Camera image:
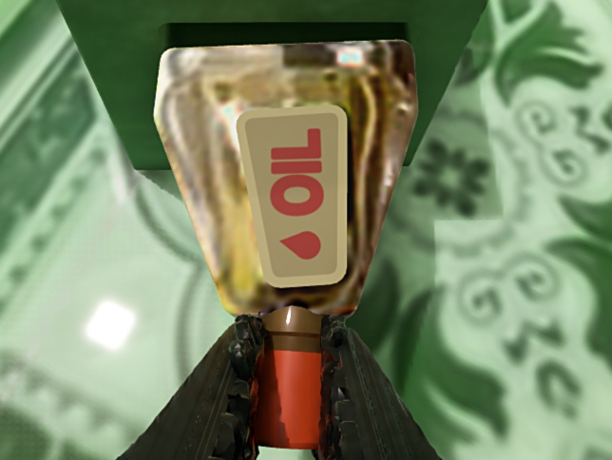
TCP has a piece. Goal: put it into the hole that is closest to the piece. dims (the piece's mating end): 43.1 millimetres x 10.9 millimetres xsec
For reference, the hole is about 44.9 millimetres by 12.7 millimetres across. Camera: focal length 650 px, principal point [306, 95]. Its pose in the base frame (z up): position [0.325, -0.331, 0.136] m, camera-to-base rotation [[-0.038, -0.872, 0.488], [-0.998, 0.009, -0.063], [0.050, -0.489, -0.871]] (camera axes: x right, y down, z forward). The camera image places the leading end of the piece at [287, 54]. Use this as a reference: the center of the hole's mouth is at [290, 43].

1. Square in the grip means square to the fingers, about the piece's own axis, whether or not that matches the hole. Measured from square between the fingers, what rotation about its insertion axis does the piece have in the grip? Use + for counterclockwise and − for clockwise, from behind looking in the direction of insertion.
2°
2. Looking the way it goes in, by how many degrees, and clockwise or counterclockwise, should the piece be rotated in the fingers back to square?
It should be rotated 2° clockwise back to square.
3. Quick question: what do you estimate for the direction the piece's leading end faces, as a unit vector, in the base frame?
[1.00, 0.01, 0.09]
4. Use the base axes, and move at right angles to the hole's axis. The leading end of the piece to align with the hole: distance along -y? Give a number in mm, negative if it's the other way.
1
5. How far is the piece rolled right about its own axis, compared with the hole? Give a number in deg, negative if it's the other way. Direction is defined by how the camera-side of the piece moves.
-3
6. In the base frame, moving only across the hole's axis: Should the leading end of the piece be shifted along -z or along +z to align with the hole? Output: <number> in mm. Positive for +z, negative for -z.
-1
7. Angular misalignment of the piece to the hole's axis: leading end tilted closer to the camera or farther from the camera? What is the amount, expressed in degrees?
Closer, 5 degrees
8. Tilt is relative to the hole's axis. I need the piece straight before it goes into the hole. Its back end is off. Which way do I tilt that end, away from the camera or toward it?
Toward the camera.
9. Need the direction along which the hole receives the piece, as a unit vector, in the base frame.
[1.00, 0.00, 0.00]
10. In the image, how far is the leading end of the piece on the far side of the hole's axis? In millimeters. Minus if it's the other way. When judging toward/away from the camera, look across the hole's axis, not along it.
-1
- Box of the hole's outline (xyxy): [155, 21, 423, 62]
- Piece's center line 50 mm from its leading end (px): [297, 366]
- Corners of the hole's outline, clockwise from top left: [155, 22], [423, 21], [409, 61], [166, 62]
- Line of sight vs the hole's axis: 56 degrees
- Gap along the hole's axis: 3 mm
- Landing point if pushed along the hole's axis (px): [287, 41]
